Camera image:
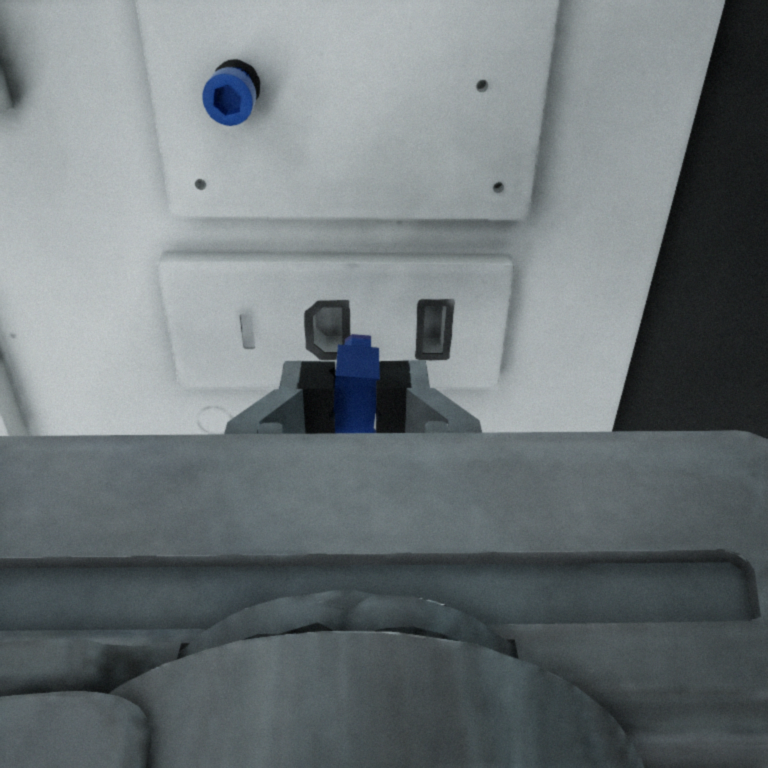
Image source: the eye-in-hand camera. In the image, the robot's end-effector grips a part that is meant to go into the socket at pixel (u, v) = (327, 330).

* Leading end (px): (356, 357)
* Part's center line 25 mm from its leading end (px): (354, 404)
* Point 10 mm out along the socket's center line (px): (326, 346)
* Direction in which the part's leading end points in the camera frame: [-0.02, -0.56, 0.83]
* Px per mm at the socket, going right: 2.9
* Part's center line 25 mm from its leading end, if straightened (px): (355, 406)
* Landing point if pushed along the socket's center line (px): (356, 317)
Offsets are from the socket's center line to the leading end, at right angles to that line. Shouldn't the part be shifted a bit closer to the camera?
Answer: No
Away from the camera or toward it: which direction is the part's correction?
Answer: Away from the camera.
